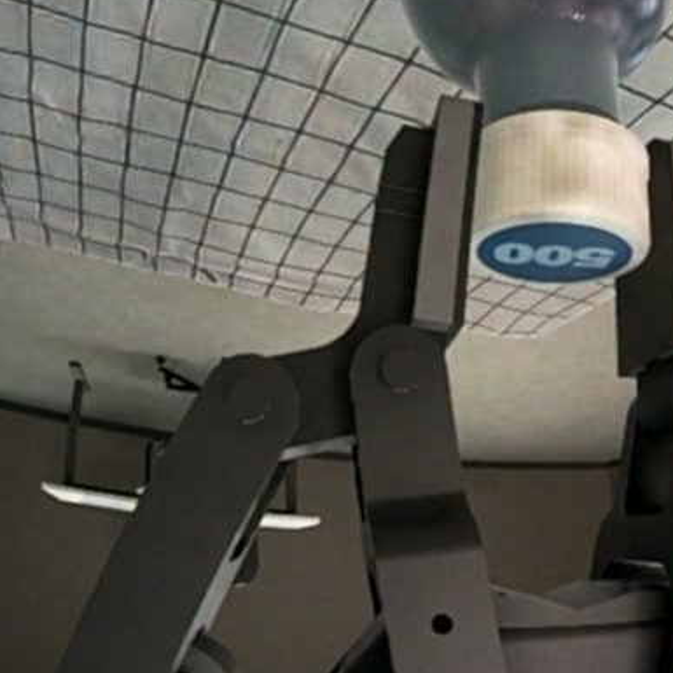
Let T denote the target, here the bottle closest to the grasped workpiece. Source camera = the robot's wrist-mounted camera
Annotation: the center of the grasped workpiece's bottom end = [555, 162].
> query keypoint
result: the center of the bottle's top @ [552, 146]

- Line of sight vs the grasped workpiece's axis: 59°

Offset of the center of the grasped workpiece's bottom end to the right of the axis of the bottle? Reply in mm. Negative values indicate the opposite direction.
0.3

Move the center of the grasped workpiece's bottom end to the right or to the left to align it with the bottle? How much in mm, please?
Left, 0.3 mm

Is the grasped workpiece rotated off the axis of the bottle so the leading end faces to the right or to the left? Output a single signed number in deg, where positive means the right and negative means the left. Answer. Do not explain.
5

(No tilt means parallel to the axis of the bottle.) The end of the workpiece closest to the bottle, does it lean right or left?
It leans right.

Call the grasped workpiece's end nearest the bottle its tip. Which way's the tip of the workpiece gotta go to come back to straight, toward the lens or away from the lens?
Away
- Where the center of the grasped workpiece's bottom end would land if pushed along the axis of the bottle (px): [554, 147]
